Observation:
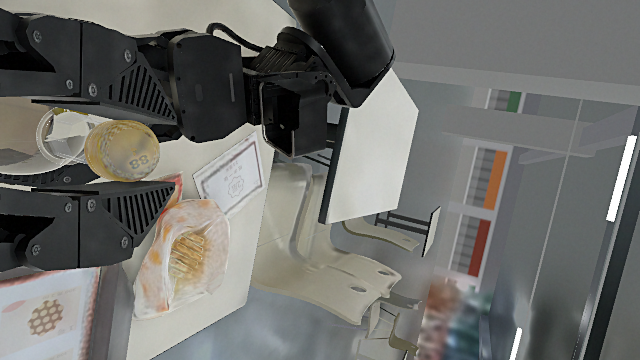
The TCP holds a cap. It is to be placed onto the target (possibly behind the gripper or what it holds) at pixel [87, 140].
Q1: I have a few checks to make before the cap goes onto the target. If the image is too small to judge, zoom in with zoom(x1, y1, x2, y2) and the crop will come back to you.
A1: zoom(50, 90, 210, 250)
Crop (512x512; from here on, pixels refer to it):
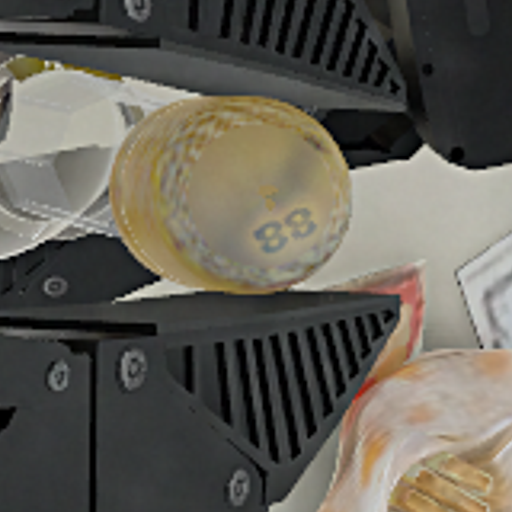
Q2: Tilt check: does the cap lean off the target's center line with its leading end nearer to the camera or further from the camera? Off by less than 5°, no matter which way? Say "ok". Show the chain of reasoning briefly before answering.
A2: If it were straight, the cap would be seen about 41° from end-on
It's seen about 24° from end-on
Its tail end leans 41 - 24 = 17° nearer to the camera, so its leading end points further from the camera
Final answer: Further
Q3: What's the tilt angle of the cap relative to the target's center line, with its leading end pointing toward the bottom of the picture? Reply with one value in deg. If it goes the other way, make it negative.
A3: +4
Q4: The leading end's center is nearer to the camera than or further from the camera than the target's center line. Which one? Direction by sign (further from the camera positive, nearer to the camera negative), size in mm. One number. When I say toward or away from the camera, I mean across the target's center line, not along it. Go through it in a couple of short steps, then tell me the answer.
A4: Leading end at (213, 193), target at (121, 161)
Gap along the axis ≈ 17.5 mm
Pushed straight on, it lands at (137, 176)
Its miss has a component of 19.0 px further from the camera
Scale that way ≈ 5.65 px/mm
Offset = 19.0 / 5.65 = 3.4 mm
Final answer: +3.4
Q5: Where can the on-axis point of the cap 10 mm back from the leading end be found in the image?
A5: (242, 195)
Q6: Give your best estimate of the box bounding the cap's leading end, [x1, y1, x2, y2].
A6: [107, 96, 307, 289]
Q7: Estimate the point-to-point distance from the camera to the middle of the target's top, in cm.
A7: 23.4 cm
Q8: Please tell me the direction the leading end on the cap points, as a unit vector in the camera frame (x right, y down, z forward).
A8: [-0.78, -0.07, 0.62]
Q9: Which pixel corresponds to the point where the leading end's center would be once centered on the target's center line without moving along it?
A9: (198, 178)
